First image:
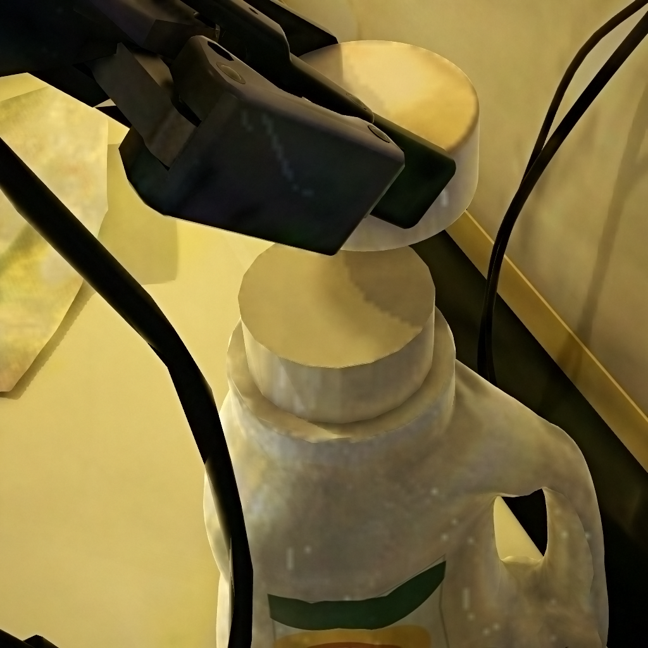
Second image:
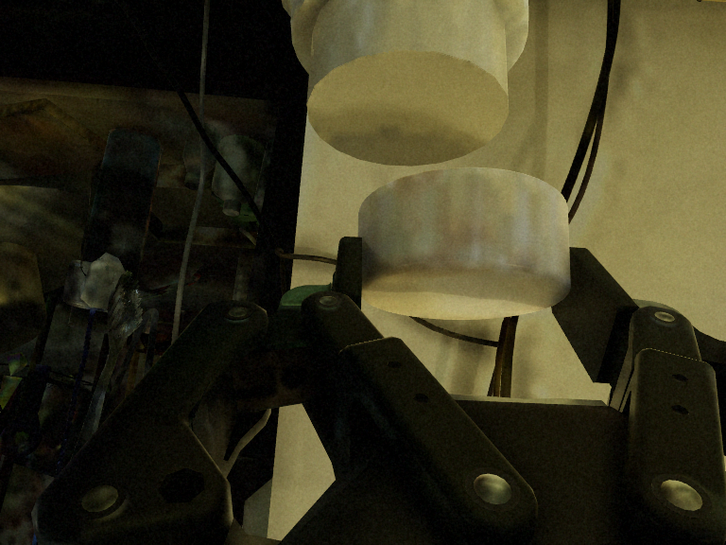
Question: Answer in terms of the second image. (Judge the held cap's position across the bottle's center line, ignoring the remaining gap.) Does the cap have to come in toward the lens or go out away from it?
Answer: in
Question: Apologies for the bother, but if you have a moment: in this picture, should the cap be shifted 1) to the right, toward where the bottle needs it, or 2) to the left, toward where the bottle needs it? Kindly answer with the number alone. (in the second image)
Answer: 2
